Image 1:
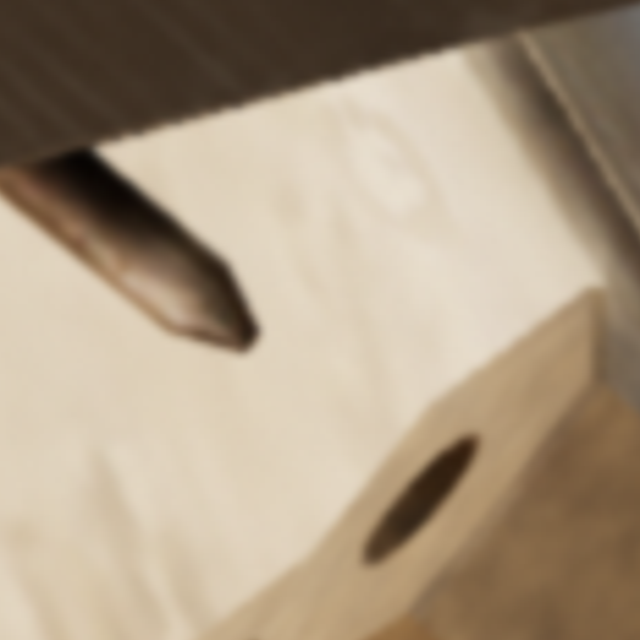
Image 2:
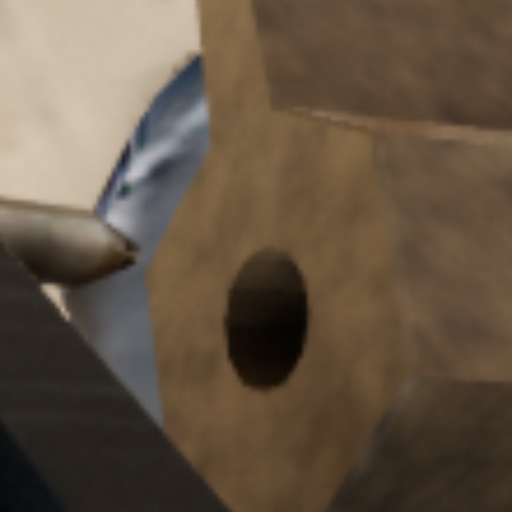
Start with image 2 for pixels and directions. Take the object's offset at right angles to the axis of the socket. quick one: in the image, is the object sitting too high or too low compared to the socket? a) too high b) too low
a
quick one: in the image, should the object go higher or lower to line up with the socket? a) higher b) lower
b
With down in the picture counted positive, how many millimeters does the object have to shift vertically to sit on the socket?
3 mm
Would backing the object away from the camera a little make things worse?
No
